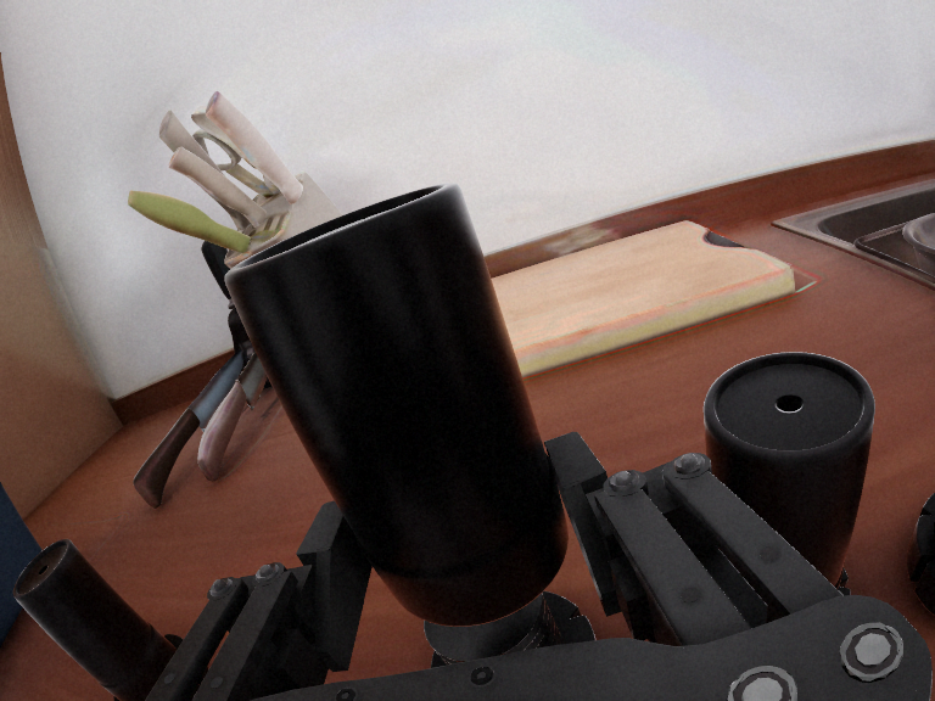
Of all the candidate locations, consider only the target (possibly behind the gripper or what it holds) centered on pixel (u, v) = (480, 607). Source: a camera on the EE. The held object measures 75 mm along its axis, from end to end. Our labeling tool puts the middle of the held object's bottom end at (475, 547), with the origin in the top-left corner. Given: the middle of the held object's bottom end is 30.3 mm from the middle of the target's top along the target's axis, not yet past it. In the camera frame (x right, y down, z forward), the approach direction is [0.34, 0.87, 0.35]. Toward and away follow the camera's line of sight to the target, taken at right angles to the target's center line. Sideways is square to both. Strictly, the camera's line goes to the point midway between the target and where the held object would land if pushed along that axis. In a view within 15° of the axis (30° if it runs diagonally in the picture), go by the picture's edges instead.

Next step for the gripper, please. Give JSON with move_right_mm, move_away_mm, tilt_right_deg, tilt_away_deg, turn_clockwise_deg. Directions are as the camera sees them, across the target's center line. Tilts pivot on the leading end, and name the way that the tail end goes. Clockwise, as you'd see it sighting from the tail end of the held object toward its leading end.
{"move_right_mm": -6.5, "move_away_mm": 8.2, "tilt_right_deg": -2, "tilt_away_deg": 3, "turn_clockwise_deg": 0}
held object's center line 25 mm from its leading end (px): (439, 468)
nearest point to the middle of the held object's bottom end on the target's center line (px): (439, 540)
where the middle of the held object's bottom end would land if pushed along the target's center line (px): (512, 616)
